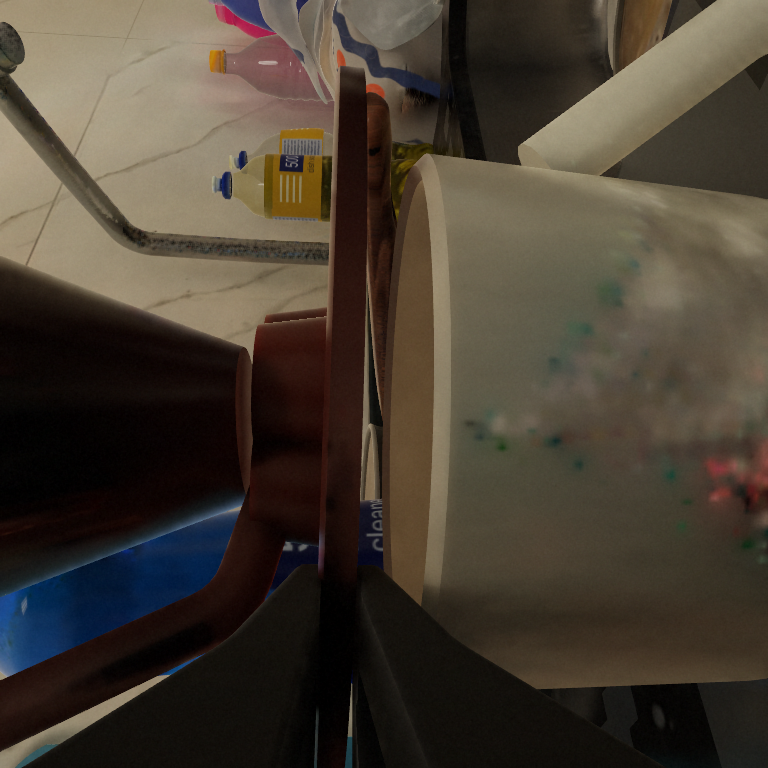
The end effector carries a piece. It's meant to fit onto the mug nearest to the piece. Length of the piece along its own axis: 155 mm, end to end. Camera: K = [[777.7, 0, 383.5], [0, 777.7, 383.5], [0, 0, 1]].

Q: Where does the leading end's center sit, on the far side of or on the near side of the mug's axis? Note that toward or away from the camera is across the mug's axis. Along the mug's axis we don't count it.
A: far side

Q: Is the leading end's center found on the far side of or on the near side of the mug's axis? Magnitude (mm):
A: far side, 27.7 mm

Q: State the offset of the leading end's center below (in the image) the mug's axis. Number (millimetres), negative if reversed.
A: 0.5

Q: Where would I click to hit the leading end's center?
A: (347, 420)

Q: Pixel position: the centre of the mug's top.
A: (401, 419)

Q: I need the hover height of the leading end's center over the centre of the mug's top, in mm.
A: 8.3 mm

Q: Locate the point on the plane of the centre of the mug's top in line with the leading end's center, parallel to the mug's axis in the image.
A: (388, 421)
